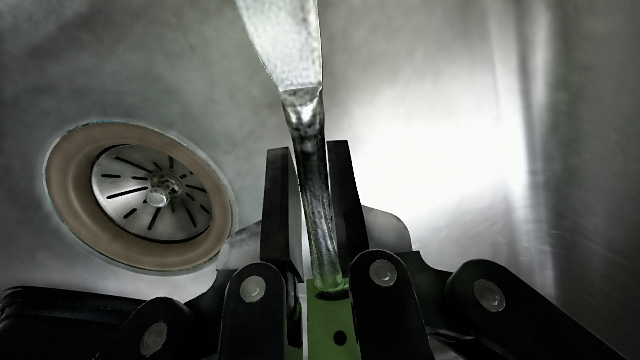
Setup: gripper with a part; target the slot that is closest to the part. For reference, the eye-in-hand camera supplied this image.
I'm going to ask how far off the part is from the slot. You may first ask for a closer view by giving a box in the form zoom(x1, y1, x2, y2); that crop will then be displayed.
zoom(280, 220, 400, 340)
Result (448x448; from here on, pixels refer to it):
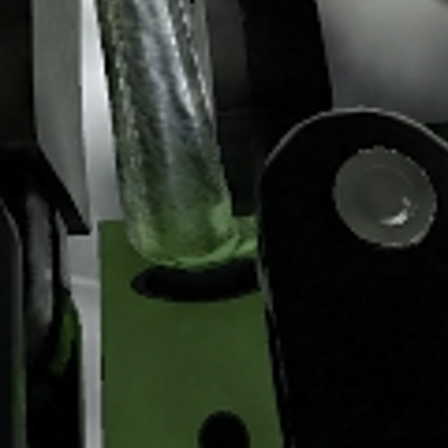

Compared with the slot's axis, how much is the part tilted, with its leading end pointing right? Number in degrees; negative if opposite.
1

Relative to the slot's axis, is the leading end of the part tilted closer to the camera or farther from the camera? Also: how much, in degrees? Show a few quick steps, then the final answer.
Leading end at (202, 262)
50 mm back along its center line: (171, 95)
If it were straight, that would be at (179, 113)
The difference has a component of 19.2 px farther from the camera
At about 7.01 px/mm, that's 19.2 / 7.01 = 2.7 mm
Its back end leans asin(2.7 / 50) = 3° that way, so its leading end points closer to the camera
So: closer, 3 deg

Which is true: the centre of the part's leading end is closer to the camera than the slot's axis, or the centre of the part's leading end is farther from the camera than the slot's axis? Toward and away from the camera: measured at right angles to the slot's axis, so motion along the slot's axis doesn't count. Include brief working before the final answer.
Leading end at (202, 262), slot at (207, 278)
Gap along the axis ≈ 15.9 mm
Pushed straight in, it lands at (207, 297)
Its miss has a component of 18.5 px closer to the camera
Scale that way ≈ 5.82 px/mm
Offset = 18.5 / 5.82 = 3.2 mm
So: closer

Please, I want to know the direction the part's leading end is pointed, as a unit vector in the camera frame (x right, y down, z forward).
[0.12, 0.73, 0.67]

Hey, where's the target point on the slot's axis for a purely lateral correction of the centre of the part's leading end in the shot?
(202, 243)

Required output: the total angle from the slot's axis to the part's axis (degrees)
3 deg
